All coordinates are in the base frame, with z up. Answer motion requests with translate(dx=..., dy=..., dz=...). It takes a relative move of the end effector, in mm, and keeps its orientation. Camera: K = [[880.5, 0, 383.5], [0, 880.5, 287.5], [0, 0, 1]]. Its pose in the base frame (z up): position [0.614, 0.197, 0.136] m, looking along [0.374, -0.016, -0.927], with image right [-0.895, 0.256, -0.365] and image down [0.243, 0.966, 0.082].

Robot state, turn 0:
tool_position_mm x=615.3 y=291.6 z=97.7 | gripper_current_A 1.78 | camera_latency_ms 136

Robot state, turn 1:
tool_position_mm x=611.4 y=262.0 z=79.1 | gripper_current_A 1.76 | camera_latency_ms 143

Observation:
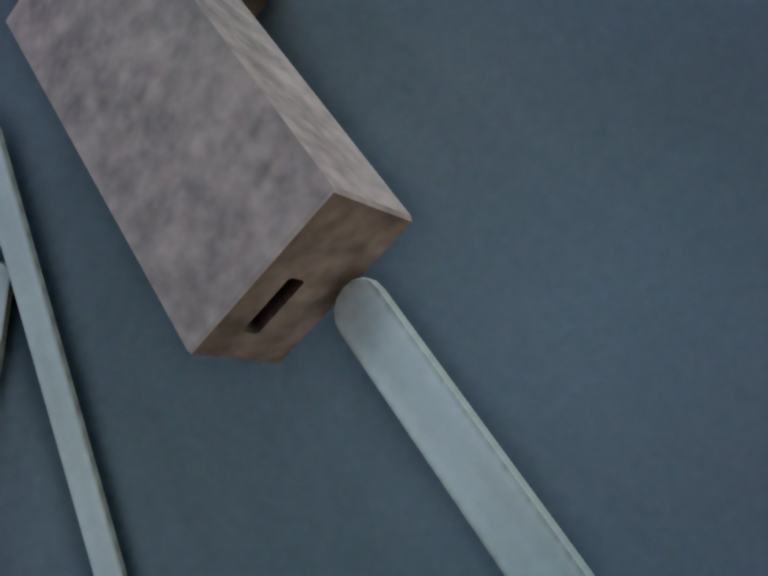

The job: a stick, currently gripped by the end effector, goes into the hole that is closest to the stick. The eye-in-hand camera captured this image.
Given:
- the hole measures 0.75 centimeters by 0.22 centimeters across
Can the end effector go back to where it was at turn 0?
translate(dx=3.9, dy=29.6, dz=18.6)

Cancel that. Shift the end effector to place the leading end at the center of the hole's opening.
translate(dx=5.4, dy=0.0, dz=5.2)

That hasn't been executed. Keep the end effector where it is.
translate(dx=0.0, dy=0.0, dz=0.0)
